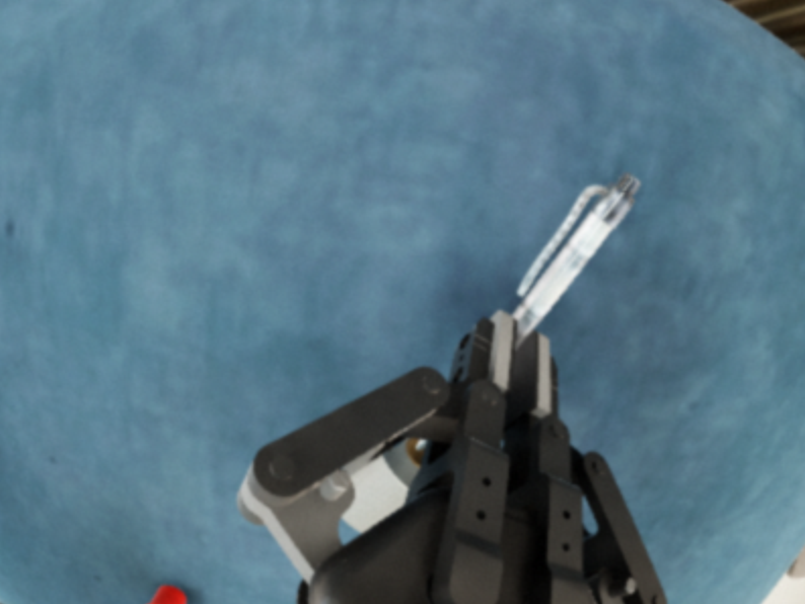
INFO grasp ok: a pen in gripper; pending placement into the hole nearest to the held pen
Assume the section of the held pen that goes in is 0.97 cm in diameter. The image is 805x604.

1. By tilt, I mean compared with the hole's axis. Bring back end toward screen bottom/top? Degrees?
Toward screen bottom, 7.6°
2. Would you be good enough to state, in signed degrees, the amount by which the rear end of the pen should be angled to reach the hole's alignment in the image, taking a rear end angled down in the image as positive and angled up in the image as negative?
+7.6°
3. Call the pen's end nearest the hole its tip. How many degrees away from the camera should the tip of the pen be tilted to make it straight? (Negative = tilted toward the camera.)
-2.2°
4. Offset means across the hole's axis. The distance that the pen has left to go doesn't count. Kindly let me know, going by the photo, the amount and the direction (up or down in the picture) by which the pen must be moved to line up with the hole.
Down, 3 mm
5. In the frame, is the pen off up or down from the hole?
up
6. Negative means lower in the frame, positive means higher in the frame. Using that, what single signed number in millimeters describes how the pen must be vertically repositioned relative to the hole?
-3 mm
